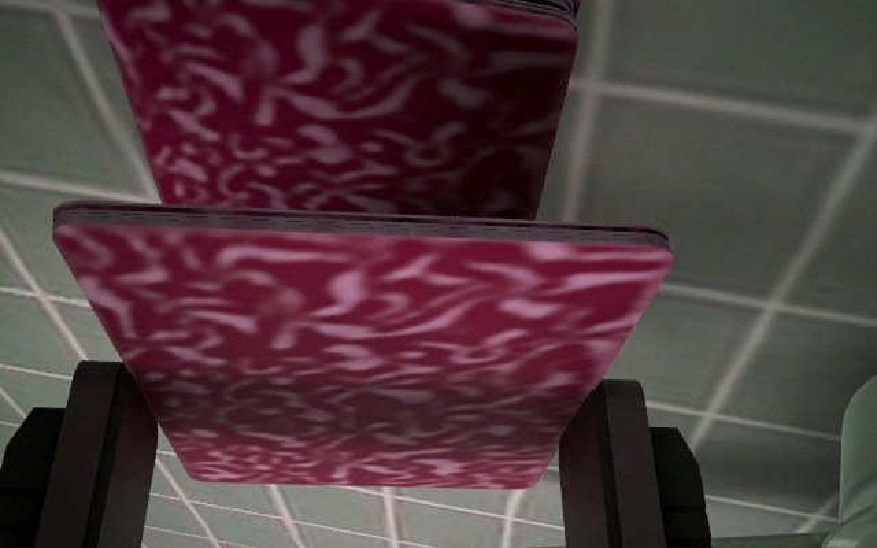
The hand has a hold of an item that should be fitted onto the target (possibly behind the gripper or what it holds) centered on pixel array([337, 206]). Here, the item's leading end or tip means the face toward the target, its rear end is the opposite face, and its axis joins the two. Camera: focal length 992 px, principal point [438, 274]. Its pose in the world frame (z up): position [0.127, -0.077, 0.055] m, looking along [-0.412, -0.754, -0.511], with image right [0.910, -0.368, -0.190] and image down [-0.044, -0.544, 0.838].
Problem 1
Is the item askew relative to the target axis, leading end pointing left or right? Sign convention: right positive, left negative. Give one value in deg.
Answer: -11
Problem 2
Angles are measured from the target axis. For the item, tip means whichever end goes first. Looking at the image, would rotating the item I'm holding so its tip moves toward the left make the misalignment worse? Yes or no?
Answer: Yes
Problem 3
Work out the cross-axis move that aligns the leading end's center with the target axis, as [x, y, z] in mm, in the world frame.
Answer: [-10.2, 2.4, 0.0]
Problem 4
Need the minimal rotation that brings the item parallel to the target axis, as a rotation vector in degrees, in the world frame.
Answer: [-8, -8, 0]
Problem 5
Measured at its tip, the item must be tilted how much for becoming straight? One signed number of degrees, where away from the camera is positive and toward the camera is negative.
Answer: +2°
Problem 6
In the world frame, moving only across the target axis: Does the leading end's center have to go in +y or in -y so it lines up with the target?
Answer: +y
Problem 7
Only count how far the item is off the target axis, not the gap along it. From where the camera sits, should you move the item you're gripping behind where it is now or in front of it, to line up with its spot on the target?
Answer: Behind
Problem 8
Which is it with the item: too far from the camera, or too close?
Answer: Too close to the camera, 3.7 mm.
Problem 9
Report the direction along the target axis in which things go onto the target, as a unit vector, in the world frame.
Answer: [0.00, 0.00, -1.00]
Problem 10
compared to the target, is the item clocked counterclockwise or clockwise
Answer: clockwise
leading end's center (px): [363, 382]
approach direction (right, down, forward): [0.19, -0.84, 0.51]
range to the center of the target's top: 14.6 cm
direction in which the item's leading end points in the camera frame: [0.01, -0.89, 0.45]
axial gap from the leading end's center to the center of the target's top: 27.4 mm
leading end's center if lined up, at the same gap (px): [287, 373]
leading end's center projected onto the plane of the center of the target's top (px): [406, 211]
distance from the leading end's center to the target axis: 10.5 mm
